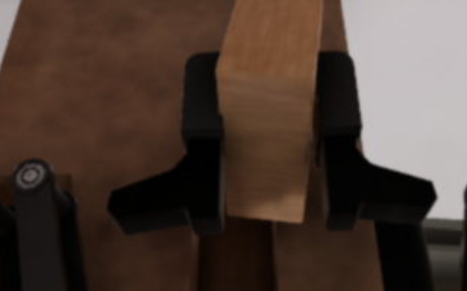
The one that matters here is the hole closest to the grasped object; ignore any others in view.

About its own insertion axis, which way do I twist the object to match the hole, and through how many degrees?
Counterclockwise, through 9.8 degrees.
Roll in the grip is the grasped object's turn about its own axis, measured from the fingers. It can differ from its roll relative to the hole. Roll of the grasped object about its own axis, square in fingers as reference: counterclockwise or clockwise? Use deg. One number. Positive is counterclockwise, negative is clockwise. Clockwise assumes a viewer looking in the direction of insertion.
-9.3
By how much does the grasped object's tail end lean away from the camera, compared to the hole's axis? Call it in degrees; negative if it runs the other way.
+10.8
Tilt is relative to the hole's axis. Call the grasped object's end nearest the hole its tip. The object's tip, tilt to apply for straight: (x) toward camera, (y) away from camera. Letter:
y
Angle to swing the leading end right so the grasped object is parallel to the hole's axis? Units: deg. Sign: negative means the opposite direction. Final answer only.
-0.9
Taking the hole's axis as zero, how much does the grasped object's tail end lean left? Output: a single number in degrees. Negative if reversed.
+0.9
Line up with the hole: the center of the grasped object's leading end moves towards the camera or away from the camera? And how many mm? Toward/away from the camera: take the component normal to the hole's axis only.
Towards, 12.0 mm
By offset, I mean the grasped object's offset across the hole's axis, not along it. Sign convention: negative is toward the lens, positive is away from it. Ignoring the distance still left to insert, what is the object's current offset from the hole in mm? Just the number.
12.0
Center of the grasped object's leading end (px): (273, 167)
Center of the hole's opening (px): (234, 231)
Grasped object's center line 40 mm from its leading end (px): (274, 39)
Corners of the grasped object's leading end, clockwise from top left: (248, 118), (313, 124), (302, 225), (226, 216)
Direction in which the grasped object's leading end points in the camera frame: [-0.02, 0.75, 0.66]
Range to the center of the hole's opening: 14.6 cm
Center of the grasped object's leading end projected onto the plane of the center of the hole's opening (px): (272, 184)
